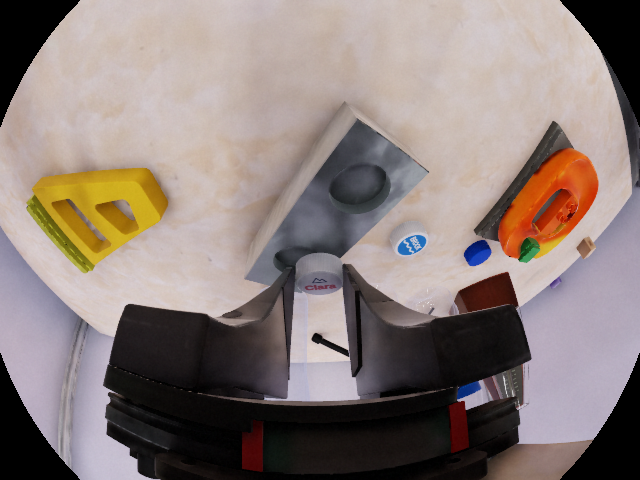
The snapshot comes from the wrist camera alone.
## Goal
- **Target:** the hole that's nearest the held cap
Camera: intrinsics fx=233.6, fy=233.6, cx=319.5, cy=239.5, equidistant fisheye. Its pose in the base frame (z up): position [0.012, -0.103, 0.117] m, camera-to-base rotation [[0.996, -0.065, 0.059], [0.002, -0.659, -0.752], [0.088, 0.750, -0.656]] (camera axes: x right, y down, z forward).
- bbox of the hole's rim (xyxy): [273, 246, 321, 274]
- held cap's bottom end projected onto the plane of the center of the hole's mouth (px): (319, 262)
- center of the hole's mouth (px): (297, 261)
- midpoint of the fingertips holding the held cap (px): (319, 261)
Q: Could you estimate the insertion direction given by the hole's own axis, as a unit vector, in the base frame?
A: [0.00, 0.00, -1.00]
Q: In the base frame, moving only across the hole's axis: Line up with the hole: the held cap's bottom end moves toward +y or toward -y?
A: +y
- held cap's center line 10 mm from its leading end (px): (319, 280)
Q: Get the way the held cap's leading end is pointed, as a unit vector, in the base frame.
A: [0.07, 0.00, -1.00]
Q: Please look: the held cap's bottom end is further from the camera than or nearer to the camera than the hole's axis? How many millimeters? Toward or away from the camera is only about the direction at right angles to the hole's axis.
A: further, 2 mm
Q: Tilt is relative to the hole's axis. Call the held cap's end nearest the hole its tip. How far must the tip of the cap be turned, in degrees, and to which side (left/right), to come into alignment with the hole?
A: 4 degrees, left
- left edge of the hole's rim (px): (273, 263)
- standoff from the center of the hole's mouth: 4 mm
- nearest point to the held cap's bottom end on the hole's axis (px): (297, 266)
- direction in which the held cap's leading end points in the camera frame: [-0.02, -0.75, 0.66]
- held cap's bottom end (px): (319, 267)
